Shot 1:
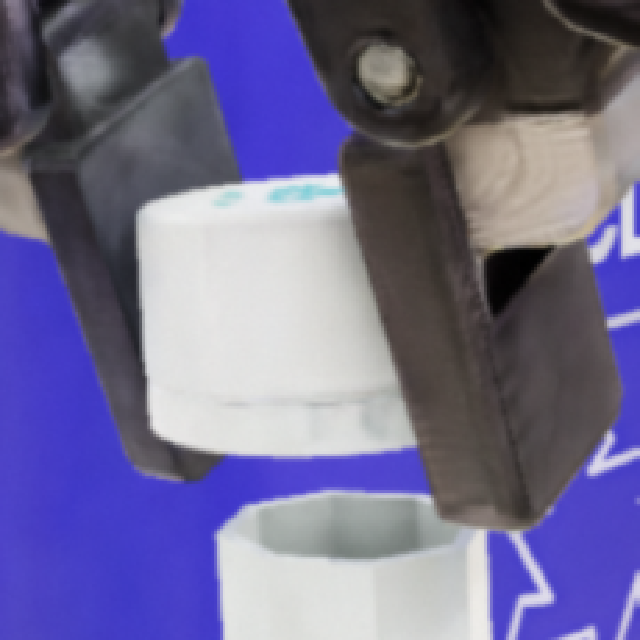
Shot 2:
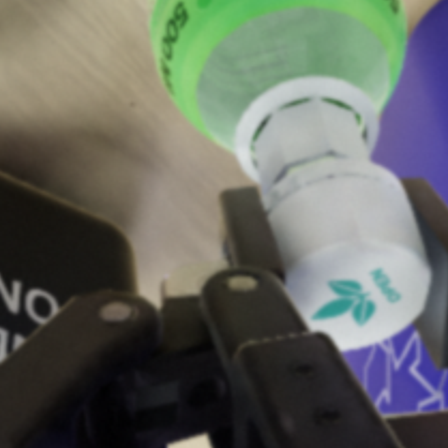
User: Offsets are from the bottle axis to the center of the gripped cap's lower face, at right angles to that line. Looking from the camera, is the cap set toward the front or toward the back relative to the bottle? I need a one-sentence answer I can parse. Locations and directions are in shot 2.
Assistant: It is set toward the front.
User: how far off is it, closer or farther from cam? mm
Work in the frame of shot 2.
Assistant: closer, 6.1 mm
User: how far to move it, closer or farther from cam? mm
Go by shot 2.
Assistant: farther, 6.1 mm
